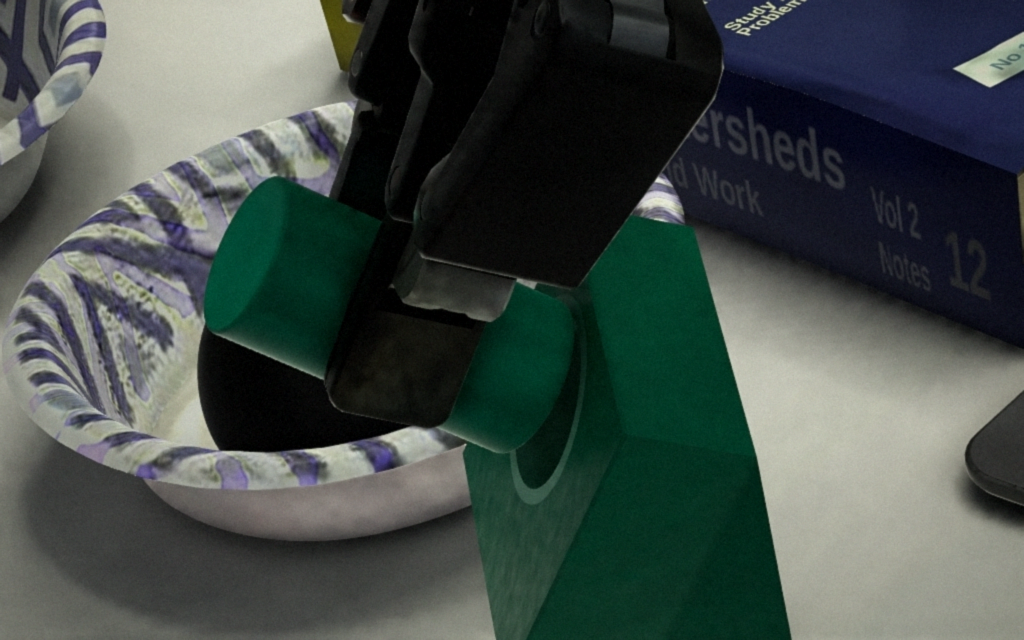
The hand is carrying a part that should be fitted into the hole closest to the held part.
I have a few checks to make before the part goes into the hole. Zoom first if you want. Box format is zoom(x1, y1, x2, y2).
zoom(170, 50, 730, 610)
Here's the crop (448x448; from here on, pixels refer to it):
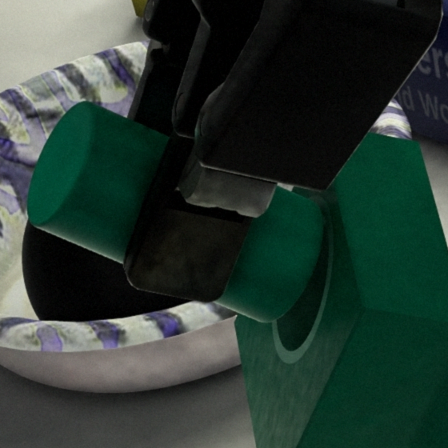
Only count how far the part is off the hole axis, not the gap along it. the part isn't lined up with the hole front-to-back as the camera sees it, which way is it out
forward, toward the camera
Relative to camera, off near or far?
Near
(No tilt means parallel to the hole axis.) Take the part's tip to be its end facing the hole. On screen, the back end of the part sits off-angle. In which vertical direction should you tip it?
Down
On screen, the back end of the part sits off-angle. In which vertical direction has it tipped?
Up
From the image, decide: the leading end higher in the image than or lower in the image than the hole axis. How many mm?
Higher, 3.2 mm
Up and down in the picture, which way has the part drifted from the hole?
Up
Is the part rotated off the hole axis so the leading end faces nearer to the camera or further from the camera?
Further
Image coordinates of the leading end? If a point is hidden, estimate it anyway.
[288, 262]
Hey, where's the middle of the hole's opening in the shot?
[301, 279]
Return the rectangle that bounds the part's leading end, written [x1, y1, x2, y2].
[252, 201, 324, 323]
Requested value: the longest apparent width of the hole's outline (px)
146 px
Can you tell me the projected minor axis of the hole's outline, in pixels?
47 px
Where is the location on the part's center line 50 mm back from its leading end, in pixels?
[91, 176]
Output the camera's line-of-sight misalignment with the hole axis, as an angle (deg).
71°
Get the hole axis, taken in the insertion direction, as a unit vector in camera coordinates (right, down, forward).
[0.94, 0.17, 0.31]
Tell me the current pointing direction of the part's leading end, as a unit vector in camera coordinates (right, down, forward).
[0.84, 0.37, 0.40]
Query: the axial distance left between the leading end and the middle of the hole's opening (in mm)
4.3 mm
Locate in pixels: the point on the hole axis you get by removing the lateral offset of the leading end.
[283, 276]
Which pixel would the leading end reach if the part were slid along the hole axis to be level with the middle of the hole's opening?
[306, 265]
